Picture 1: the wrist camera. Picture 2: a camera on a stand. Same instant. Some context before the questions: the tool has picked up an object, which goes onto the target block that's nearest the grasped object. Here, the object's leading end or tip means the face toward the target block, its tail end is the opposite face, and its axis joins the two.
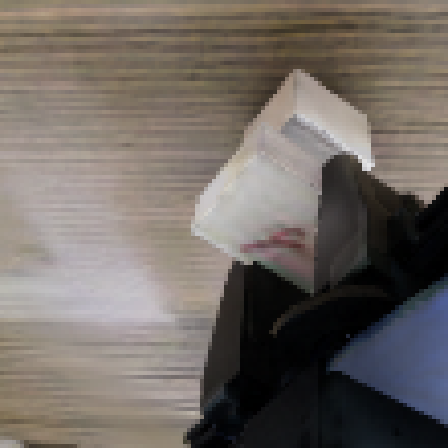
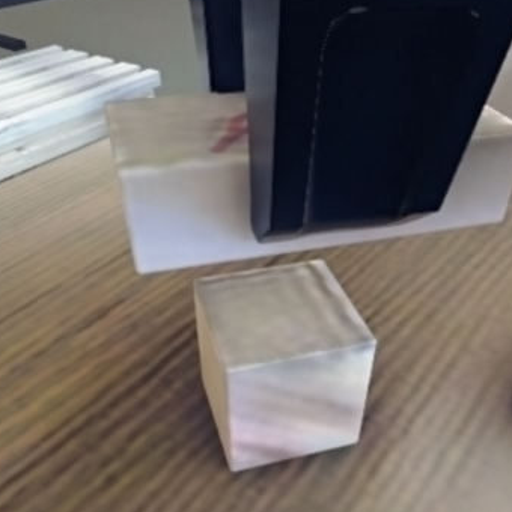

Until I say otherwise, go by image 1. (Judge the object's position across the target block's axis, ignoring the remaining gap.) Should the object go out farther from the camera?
No
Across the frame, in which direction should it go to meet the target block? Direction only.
left
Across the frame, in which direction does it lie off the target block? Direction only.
right
